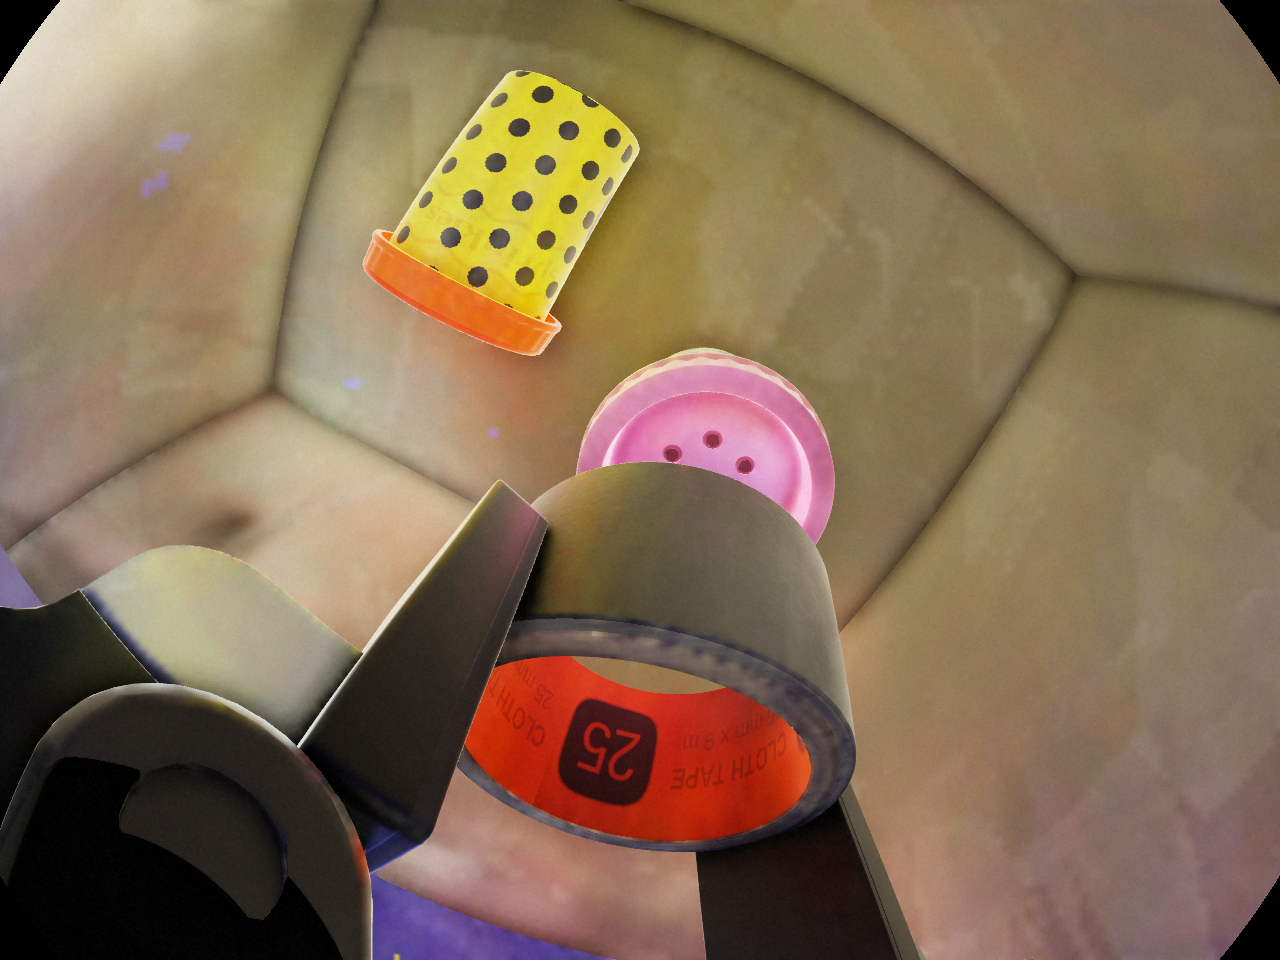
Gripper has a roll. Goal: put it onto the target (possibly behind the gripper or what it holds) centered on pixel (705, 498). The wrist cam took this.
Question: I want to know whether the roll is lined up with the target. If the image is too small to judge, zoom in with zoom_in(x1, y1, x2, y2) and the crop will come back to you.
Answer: zoom_in(380, 240, 1050, 910)
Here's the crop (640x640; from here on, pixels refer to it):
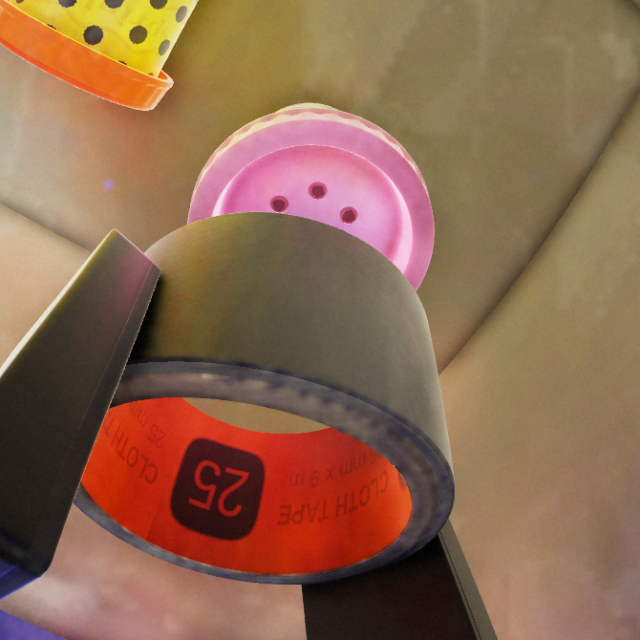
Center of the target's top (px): (310, 246)
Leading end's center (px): (268, 352)
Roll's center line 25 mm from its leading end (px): (236, 502)
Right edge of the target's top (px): (434, 252)
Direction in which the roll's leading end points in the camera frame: [0.17, -0.47, 0.87]
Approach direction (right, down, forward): [0.11, -0.41, 0.90]
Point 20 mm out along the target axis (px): (311, 302)
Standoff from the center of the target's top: 30.8 mm
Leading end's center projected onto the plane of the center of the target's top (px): (280, 254)
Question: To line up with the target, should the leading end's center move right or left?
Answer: Right
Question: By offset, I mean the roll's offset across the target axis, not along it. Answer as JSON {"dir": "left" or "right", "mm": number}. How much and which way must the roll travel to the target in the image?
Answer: {"dir": "right", "mm": 6.0}
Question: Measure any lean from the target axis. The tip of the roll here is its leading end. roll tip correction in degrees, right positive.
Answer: -3
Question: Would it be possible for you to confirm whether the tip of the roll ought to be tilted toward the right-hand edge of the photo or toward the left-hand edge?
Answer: It ought to be tilted toward the left-hand edge.
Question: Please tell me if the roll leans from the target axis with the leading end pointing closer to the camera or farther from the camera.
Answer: Closer
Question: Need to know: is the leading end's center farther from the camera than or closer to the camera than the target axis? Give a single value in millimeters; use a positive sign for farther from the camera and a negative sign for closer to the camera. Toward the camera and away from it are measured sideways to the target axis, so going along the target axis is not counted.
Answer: 2.0
